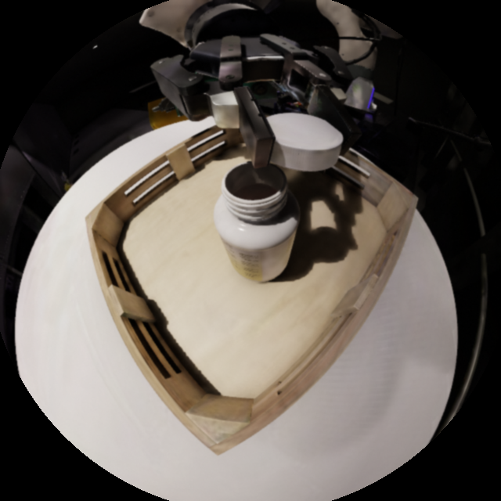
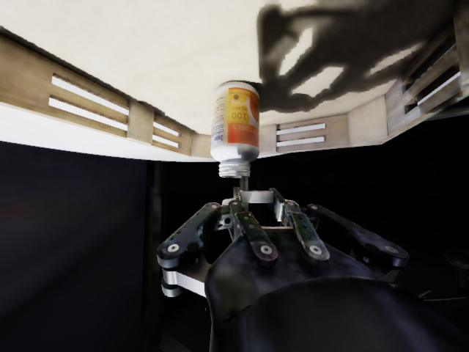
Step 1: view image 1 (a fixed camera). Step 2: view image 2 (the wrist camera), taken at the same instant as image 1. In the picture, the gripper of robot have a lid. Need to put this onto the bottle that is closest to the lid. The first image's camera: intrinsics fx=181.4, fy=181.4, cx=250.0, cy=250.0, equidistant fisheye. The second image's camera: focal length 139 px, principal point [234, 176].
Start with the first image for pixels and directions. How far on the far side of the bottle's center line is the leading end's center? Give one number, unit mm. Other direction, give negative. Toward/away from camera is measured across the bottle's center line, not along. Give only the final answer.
8.6
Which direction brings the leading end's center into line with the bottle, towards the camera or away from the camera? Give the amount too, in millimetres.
Towards, 8.6 mm
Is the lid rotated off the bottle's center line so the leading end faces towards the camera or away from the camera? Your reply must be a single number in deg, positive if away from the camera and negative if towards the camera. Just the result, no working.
1
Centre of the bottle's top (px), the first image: [254, 178]
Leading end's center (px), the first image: [299, 147]
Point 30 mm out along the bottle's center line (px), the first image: [250, 128]
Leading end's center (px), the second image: [255, 191]
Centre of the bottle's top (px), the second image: [234, 176]
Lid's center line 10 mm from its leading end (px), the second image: [255, 199]
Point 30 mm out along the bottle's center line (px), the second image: [234, 203]
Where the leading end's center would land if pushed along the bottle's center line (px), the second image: [255, 177]
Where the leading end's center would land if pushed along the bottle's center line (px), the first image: [296, 171]
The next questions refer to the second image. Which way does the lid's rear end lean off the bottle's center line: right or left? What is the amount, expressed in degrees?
Left, 1°
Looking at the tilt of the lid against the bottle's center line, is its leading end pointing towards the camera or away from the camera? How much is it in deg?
Towards, 1°
